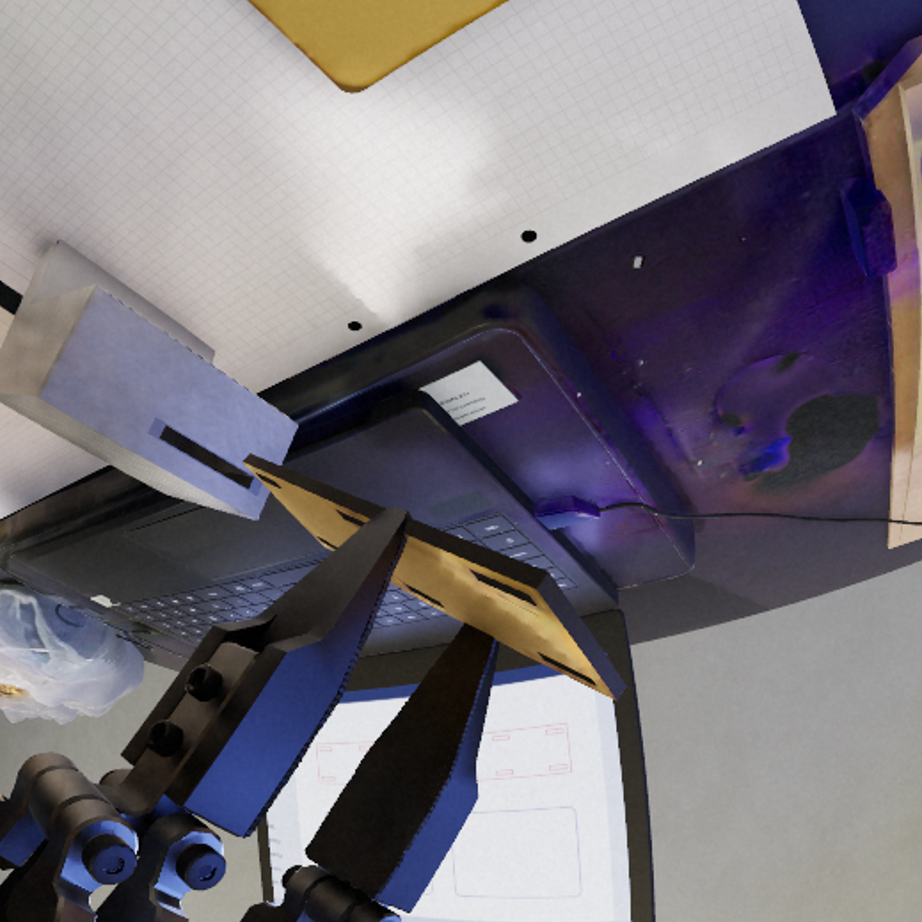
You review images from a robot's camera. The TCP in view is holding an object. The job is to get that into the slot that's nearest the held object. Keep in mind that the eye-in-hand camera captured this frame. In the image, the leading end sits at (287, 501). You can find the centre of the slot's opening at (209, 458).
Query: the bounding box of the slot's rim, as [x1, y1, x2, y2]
[159, 424, 254, 489]
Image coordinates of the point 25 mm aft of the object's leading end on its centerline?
(333, 524)
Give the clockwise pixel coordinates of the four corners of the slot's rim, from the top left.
(165, 424), (254, 477), (248, 489), (159, 438)
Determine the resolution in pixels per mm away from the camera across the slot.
2.7
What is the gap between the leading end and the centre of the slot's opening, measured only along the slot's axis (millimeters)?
34.9
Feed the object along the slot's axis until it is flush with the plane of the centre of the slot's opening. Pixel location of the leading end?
(215, 484)
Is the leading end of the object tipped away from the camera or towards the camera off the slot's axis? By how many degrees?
12 degrees away
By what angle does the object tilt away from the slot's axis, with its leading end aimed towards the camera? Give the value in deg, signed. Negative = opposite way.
-12
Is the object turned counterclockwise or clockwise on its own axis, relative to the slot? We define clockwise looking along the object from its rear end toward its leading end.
clockwise
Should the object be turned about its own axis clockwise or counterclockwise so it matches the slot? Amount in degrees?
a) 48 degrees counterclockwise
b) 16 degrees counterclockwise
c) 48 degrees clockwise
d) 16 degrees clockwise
b
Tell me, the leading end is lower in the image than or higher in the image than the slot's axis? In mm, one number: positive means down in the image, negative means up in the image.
7.3
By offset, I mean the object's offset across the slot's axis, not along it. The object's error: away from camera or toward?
Away from the camera.
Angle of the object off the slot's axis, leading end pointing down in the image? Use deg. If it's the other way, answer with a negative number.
-6
